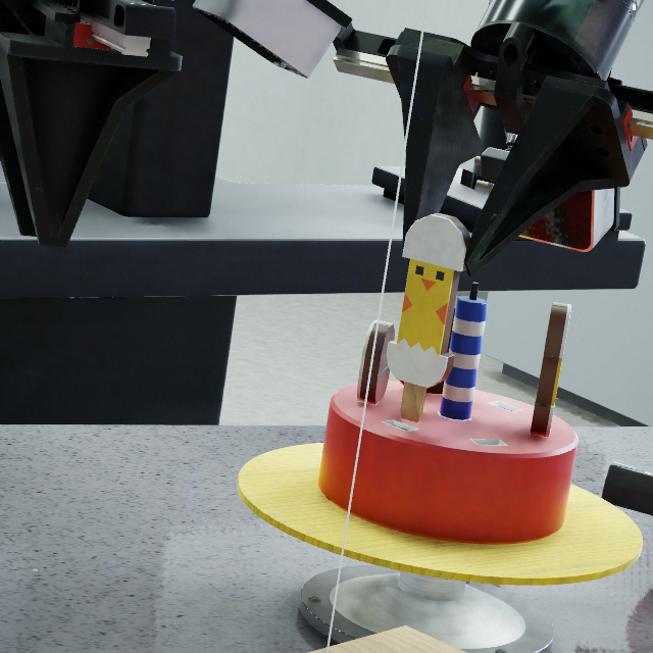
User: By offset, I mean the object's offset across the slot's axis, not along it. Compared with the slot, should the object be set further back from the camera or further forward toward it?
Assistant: Further back
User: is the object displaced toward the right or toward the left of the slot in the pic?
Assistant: toward the right
